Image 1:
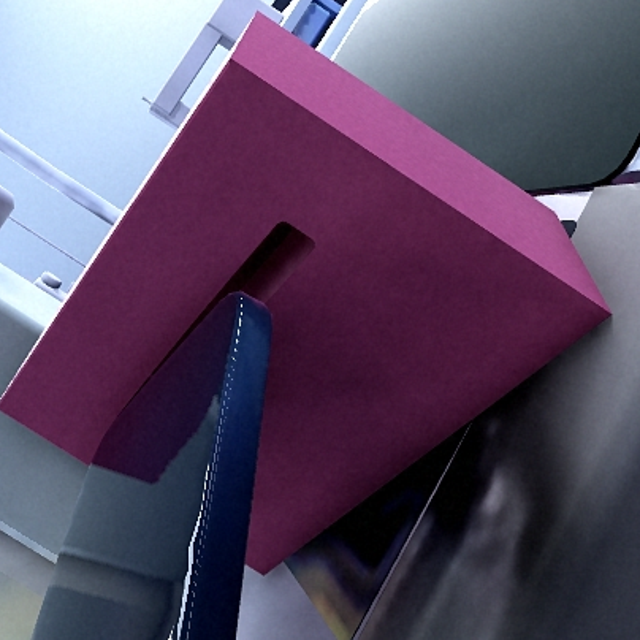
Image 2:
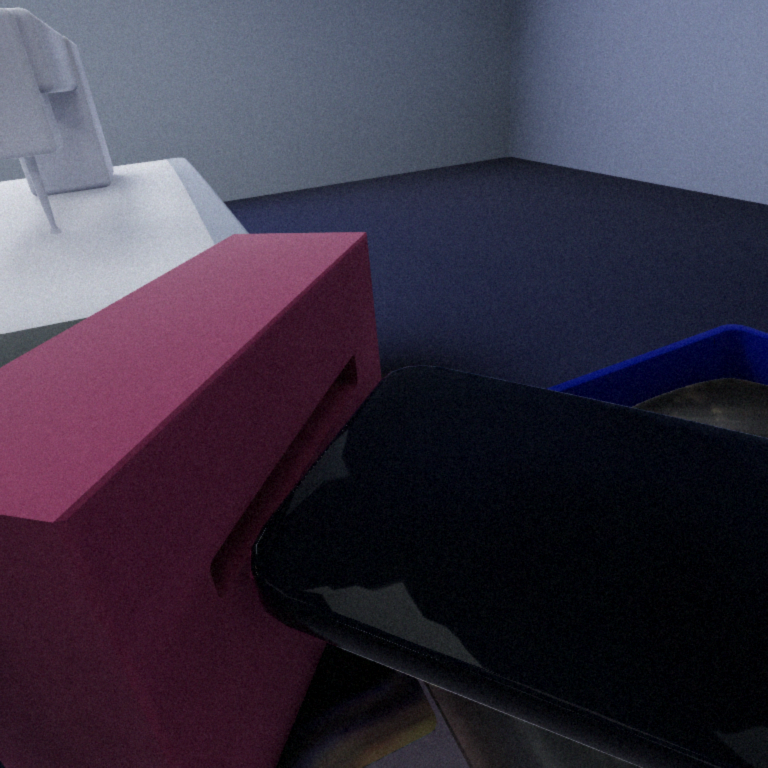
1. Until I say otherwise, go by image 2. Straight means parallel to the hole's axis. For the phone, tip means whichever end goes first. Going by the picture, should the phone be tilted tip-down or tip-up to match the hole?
tip-down
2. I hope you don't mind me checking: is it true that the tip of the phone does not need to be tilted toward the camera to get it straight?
No
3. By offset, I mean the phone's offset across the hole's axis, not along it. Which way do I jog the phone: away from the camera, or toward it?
away
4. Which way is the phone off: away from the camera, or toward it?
toward
